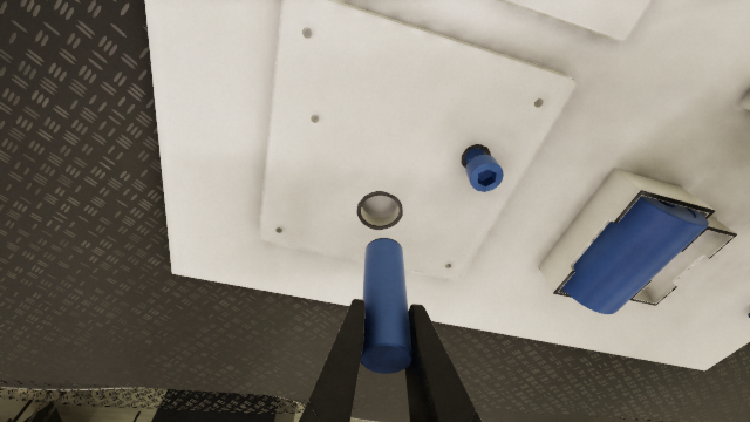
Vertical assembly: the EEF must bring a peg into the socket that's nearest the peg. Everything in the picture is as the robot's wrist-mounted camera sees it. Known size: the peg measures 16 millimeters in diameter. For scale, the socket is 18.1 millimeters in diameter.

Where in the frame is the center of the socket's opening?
[379, 211]

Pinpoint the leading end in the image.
[383, 251]

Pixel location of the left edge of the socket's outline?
[360, 212]

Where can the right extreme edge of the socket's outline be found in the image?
[399, 211]

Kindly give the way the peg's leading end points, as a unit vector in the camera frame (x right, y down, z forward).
[0.01, -0.57, 0.82]

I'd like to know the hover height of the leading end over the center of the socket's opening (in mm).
24.3 mm

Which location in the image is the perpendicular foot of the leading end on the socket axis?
[380, 245]

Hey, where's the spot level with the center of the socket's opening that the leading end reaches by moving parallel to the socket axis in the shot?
[382, 217]

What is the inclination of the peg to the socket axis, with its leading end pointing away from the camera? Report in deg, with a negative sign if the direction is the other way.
-0.2

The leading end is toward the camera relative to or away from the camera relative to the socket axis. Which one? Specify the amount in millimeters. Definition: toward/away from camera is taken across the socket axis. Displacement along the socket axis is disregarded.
away, 3.7 mm

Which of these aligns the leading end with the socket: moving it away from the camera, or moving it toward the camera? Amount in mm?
toward, 3.7 mm

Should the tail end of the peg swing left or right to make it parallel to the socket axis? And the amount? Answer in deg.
right, 0.4 deg
